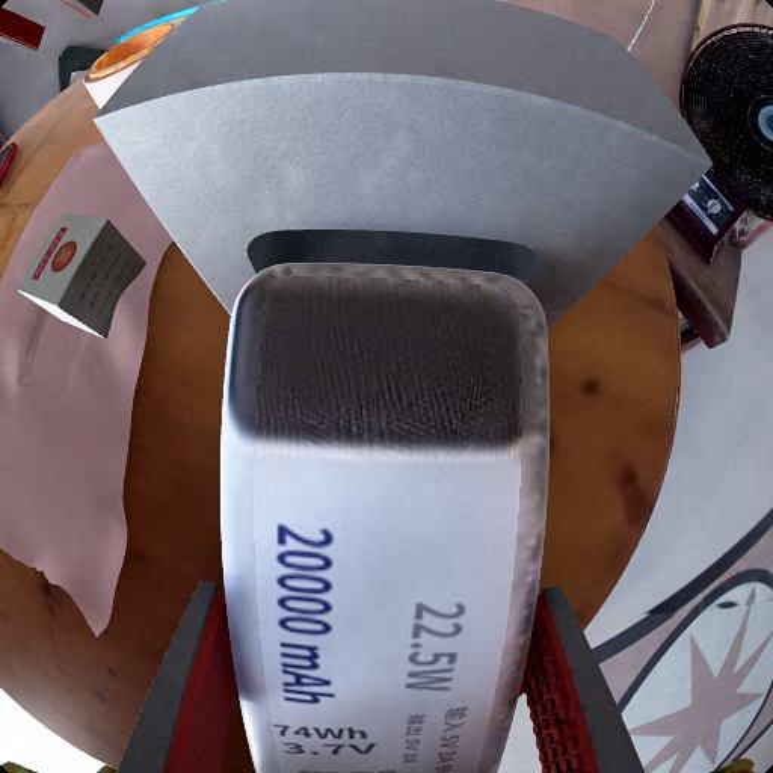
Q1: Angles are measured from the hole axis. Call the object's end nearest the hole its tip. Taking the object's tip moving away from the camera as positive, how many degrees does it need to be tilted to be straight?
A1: 8°

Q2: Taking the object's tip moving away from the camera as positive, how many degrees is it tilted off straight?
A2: -8°

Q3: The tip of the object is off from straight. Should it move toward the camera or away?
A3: away

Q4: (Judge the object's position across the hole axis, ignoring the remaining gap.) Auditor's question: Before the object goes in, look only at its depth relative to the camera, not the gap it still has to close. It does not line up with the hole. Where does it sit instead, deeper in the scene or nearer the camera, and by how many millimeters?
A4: Nearer the camera, 2.6 mm

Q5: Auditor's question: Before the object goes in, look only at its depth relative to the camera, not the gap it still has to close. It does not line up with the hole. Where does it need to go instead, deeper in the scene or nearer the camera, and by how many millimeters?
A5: Deeper in the scene, 2.6 mm
